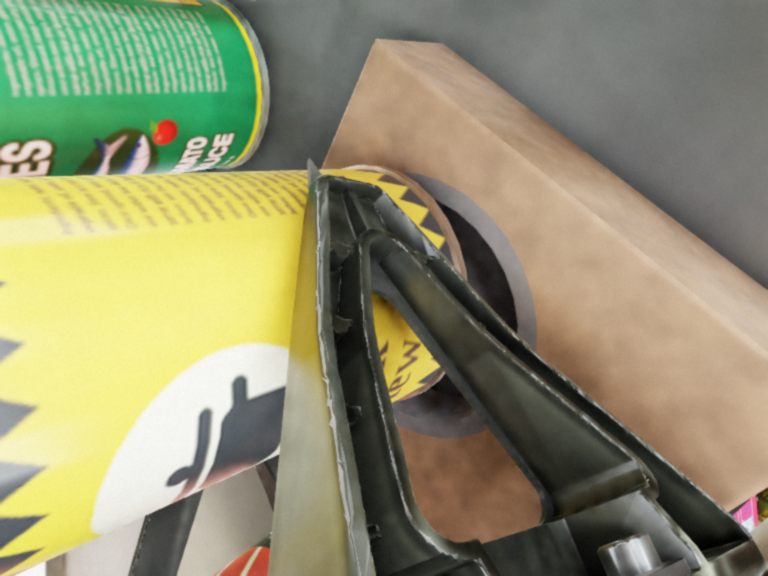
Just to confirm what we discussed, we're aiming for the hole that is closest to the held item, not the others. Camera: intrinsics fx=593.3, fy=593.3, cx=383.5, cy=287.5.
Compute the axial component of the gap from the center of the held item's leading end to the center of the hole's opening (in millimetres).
4.5

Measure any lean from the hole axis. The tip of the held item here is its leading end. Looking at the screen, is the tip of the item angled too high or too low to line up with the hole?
Too low

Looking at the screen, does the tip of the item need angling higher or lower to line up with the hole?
Higher

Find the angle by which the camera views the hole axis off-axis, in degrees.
41.5

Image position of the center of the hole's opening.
[408, 310]

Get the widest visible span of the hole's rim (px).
239

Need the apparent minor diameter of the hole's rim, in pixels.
181

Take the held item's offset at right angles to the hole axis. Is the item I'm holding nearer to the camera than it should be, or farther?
It's farther than it should be.

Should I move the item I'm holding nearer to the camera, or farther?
I should move it nearer.

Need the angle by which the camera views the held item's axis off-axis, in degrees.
44.7

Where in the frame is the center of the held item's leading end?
[372, 284]

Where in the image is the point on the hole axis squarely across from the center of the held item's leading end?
[396, 316]

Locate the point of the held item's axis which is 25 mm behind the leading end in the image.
[286, 304]

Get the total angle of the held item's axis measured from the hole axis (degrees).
6.4
